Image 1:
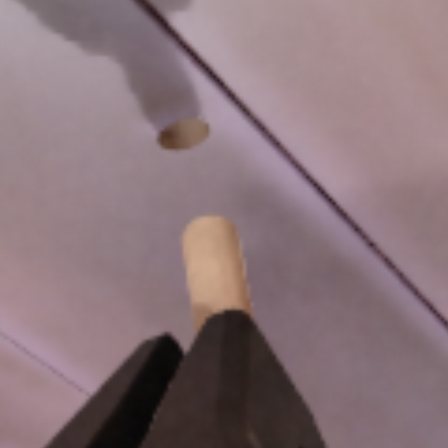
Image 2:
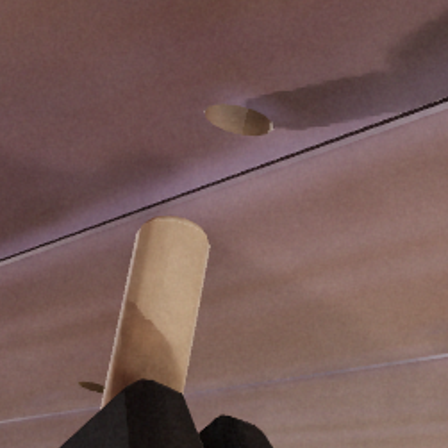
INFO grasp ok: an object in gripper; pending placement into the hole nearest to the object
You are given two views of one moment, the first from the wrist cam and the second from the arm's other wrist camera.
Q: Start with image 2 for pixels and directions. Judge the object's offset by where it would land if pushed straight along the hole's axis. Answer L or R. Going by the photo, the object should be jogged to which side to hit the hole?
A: R
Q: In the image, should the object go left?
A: No
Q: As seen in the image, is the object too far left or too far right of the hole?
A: Too far left
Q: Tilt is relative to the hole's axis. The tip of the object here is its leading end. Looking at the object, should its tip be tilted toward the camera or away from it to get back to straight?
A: toward
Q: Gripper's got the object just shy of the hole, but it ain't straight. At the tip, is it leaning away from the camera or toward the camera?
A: Away
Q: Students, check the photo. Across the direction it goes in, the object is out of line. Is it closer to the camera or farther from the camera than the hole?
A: Farther
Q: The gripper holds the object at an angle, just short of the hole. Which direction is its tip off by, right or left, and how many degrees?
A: Left, 3 degrees
